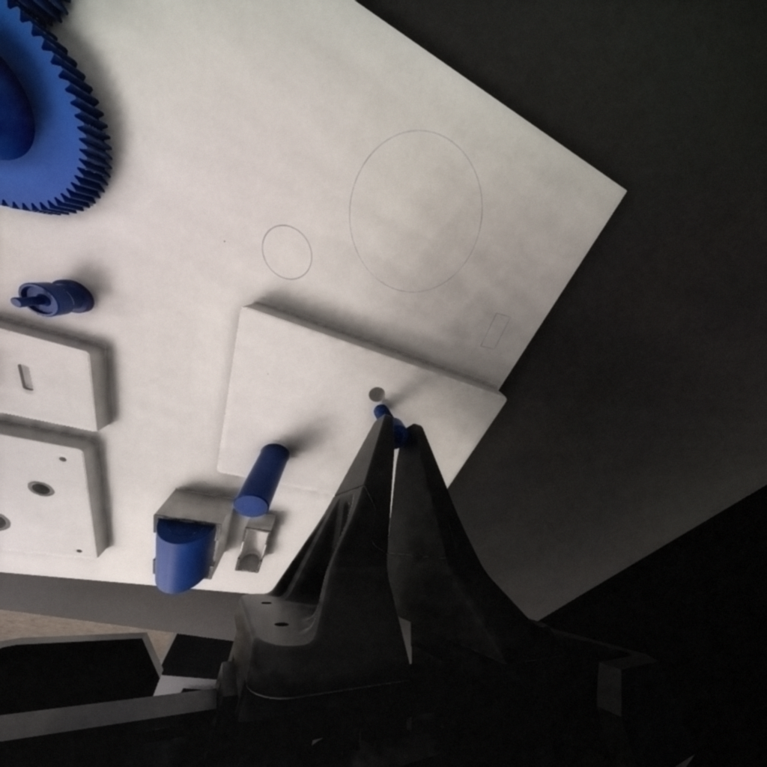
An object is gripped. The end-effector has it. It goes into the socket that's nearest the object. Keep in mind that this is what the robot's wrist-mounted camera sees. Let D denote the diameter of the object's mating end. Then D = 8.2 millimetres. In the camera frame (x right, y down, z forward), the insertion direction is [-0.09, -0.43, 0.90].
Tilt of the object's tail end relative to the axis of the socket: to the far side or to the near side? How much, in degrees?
Near side, 4 degrees
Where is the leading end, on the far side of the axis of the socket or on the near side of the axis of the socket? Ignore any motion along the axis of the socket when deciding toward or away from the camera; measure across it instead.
Far side
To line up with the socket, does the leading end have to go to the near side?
Yes
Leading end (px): (380, 410)
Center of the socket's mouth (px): (377, 394)
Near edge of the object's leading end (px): (379, 403)
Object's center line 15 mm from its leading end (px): (387, 423)
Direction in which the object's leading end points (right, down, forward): [-0.26, -0.33, 0.91]
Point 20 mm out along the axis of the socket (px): (379, 414)
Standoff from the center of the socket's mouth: 2.6 mm
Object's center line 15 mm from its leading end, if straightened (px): (382, 426)
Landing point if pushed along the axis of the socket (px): (380, 407)
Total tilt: 11 degrees
